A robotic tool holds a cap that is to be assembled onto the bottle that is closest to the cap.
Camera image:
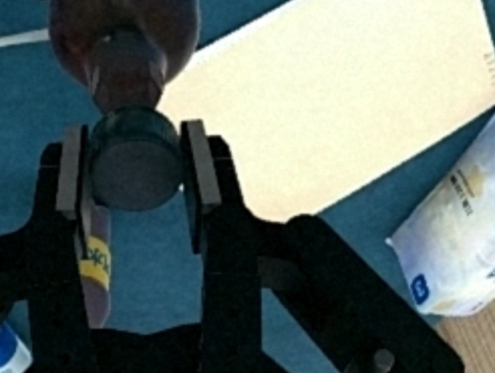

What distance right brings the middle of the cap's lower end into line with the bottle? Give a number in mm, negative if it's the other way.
-1.7

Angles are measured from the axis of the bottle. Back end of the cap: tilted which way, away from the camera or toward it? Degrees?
Toward the camera, 10°

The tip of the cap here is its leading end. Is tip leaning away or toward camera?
away

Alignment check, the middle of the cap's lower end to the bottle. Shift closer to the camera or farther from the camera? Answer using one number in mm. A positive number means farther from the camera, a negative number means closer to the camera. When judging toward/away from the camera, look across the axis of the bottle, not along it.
-8.2

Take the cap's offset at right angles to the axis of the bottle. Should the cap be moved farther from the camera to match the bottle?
No

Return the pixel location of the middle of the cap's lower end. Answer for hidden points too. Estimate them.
x=134, y=144

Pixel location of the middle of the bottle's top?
x=126, y=97

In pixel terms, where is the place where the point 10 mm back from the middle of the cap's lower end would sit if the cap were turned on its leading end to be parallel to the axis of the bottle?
x=135, y=165

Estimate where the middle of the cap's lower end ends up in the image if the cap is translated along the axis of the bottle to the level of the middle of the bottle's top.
x=132, y=115
